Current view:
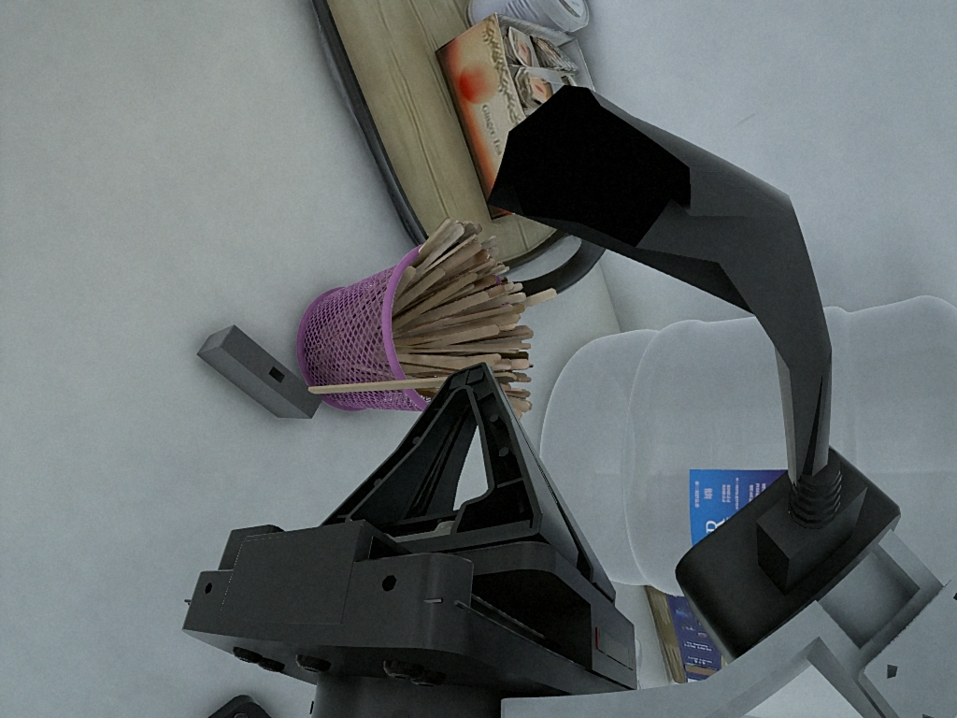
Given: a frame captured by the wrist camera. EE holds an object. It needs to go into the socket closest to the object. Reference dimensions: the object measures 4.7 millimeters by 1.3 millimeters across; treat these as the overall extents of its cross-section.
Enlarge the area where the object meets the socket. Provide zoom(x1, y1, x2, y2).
zoom(240, 330, 350, 440)
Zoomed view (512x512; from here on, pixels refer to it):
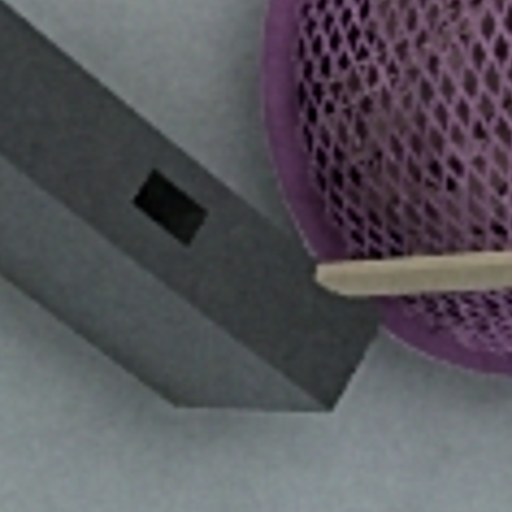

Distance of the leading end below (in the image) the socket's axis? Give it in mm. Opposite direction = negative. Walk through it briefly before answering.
Leading end at (326, 280), socket at (170, 207)
Gap along the axis ≈ 23.5 mm
Pushed straight in, it lands at (227, 287)
Its miss has a component of 84.8 px toward the bottom of the picture
Scale that way ≈ 9.41 px/mm
Offset = 84.8 / 9.41 = 9.0 mm
Final answer: 9.0

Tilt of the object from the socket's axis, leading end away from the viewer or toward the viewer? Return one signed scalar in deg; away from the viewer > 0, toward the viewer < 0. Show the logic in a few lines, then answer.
If it were straight, the object would be seen about 28° from end-on
It's seen about 35° from end-on
Its back end leans 35 - 28 = 7° away from the viewer, so its leading end points toward the viewer
Final answer: -7

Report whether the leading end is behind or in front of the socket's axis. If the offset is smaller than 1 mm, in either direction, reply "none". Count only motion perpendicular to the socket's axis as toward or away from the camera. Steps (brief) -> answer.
Leading end at (326, 280), socket at (170, 207)
Gap along the axis ≈ 23.5 mm
Pushed straight in, it lands at (227, 287)
Its miss has a component of 48.4 px away from the viewer
Scale that way ≈ 8.32 px/mm
Offset = 48.4 / 8.32 = 5.8 mm
Final answer: behind

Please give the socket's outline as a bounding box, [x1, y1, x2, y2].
[131, 167, 209, 247]

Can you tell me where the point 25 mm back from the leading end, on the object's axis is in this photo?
(481, 271)

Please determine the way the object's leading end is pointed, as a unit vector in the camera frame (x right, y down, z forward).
[-0.81, 0.08, 0.58]

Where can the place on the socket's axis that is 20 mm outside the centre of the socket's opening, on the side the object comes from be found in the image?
(250, 196)

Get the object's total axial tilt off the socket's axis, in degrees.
7°
